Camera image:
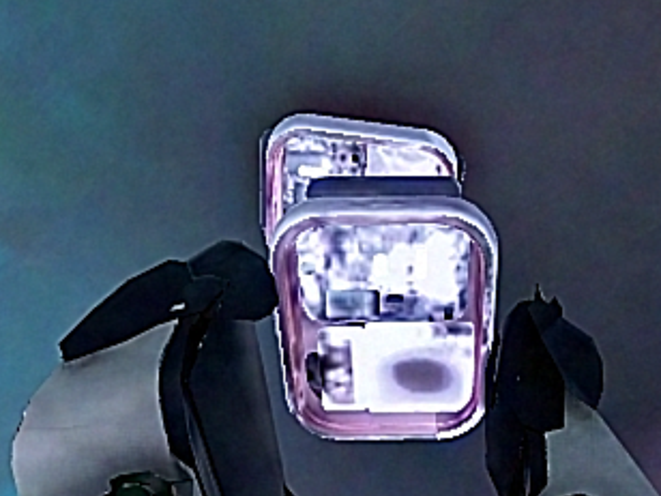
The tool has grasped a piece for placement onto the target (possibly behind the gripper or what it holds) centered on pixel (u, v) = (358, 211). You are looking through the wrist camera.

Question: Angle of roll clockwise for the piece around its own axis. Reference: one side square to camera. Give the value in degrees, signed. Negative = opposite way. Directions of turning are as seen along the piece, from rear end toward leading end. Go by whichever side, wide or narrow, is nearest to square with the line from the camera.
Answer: -5

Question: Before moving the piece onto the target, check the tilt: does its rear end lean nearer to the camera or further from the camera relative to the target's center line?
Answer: nearer

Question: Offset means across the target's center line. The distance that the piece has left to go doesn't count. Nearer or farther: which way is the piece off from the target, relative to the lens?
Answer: Nearer

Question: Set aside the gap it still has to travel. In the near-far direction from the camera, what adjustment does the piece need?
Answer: Move it farther from the camera.
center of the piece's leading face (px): x=387, y=304
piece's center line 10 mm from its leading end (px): x=386, y=331
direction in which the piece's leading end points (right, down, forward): [-0.02, -0.54, 0.84]
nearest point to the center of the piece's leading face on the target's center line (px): x=345, y=321
